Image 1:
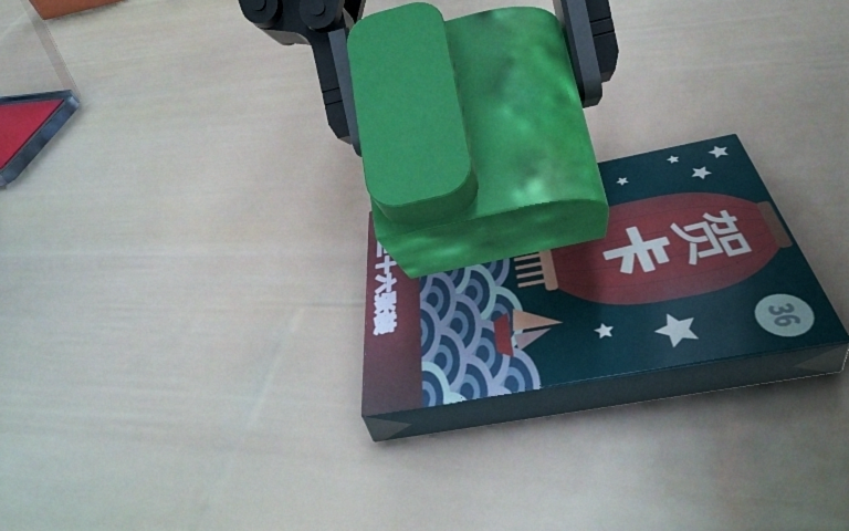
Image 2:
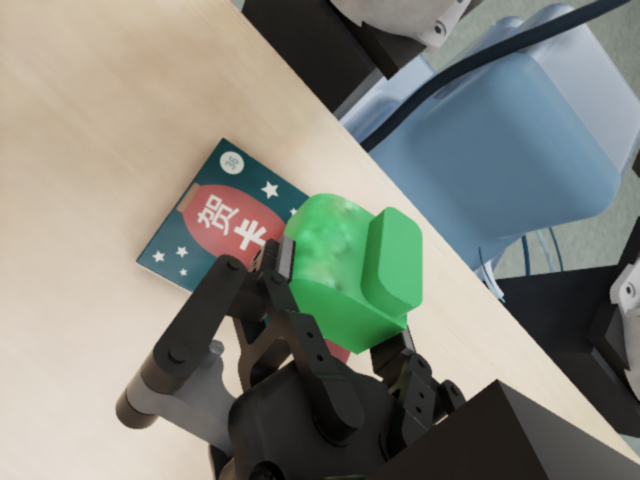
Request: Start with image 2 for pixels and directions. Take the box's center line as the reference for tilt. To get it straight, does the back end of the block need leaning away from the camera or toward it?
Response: Toward the camera

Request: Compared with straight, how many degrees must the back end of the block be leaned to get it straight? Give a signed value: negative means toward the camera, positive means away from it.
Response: -17.7°

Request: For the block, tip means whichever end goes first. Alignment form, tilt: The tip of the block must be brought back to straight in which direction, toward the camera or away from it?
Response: The tip must be brought back 17.7° away from the camera.

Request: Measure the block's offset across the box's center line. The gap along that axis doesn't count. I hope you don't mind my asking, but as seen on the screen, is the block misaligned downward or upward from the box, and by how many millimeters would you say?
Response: Downward, 23.5 mm

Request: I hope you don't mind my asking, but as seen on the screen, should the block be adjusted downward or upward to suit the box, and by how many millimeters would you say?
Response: Upward, 23.5 mm

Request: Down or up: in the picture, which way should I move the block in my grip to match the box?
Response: up

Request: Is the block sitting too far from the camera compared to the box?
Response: Yes

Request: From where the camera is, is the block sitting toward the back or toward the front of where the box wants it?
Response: back

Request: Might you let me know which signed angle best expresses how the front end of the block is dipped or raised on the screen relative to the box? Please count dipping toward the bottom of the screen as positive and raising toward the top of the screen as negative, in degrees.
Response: +16.5°

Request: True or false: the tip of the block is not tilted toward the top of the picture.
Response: True

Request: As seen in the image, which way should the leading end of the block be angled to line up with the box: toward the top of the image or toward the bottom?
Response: top
